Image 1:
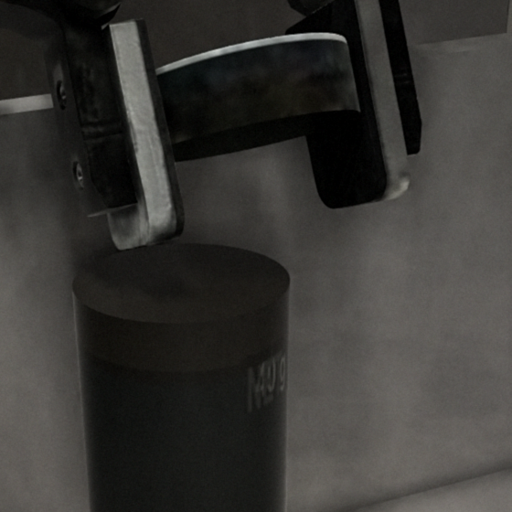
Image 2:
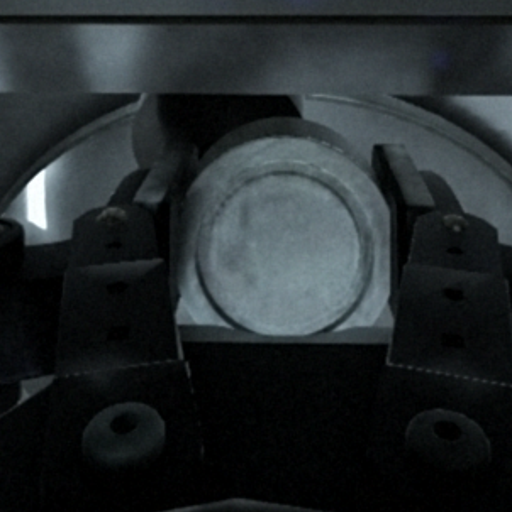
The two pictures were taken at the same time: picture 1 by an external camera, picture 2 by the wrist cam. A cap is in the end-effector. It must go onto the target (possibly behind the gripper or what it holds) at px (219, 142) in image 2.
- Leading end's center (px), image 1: (245, 139)
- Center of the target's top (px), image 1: (179, 278)
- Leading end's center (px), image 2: (283, 221)

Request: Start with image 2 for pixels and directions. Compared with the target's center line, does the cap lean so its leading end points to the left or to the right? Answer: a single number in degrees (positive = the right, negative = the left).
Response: +1

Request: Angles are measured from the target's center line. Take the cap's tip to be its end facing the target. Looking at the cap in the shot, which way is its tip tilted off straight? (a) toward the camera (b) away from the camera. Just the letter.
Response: b

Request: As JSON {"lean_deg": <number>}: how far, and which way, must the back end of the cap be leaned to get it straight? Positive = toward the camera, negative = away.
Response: {"lean_deg": -22}

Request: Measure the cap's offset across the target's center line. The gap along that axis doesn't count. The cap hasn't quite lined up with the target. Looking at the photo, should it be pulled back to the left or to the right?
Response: It should be pulled back to the left.

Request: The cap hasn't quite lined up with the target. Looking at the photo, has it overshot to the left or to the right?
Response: It has overshot to the right.
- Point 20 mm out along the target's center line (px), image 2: (212, 208)
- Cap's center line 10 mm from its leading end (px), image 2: (284, 243)
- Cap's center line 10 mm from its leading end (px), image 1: (234, 85)

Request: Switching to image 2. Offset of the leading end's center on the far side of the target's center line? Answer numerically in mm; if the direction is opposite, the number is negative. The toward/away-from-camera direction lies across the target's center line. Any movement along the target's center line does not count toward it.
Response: -1.6

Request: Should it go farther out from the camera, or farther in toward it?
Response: Farther out from the camera, 1.6 mm.
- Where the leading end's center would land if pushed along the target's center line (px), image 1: (245, 264)
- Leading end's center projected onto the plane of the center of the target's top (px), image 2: (281, 139)
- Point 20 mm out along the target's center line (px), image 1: (176, 174)

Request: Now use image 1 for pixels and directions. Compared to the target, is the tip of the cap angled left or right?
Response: Right.

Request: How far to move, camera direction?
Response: 7.1 mm toward the camera.

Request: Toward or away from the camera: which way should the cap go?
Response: Toward the camera
